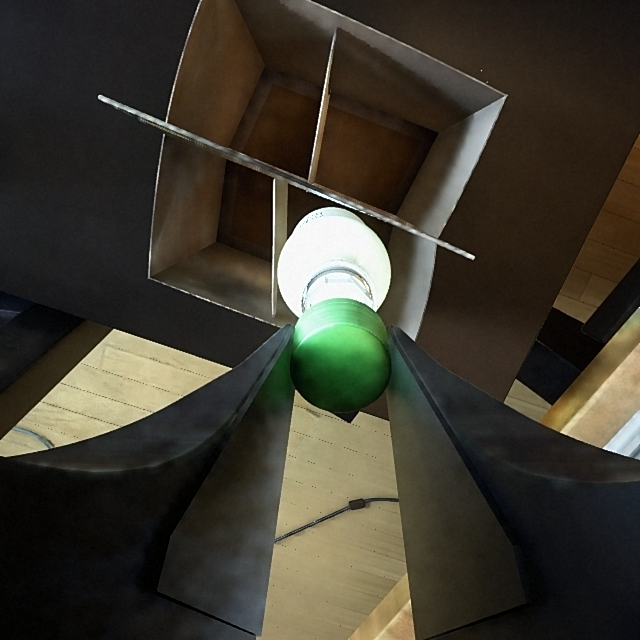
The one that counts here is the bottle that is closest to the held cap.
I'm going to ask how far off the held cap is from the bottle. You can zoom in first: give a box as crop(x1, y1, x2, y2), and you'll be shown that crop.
crop(280, 260, 450, 430)
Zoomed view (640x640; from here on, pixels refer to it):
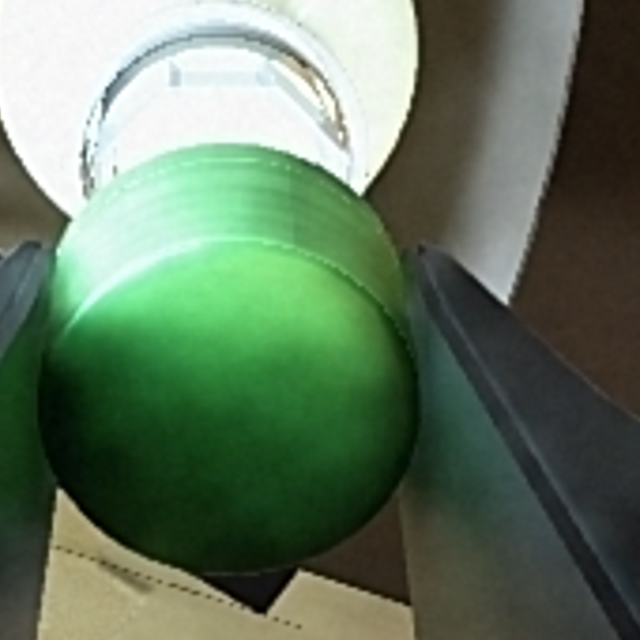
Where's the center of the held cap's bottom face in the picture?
(226, 306)
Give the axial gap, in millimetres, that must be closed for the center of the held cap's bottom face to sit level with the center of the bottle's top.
9.0 mm
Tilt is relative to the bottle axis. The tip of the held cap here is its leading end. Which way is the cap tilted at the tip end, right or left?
Right
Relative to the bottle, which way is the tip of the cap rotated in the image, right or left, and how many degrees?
Right, 2 degrees
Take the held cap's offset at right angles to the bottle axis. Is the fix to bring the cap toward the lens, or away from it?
Toward the lens, 4.8 mm.
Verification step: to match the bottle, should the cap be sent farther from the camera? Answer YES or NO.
NO
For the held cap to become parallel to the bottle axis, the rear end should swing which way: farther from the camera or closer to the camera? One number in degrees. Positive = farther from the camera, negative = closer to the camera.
-7
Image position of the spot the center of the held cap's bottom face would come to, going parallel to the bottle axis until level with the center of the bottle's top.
(222, 269)
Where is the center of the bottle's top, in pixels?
(221, 209)
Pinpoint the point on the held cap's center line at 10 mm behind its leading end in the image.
(228, 370)
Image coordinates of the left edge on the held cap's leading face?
(50, 322)
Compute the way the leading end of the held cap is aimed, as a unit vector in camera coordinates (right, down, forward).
[0.02, -0.39, 0.92]
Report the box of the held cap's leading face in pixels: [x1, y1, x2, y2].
[49, 140, 403, 460]
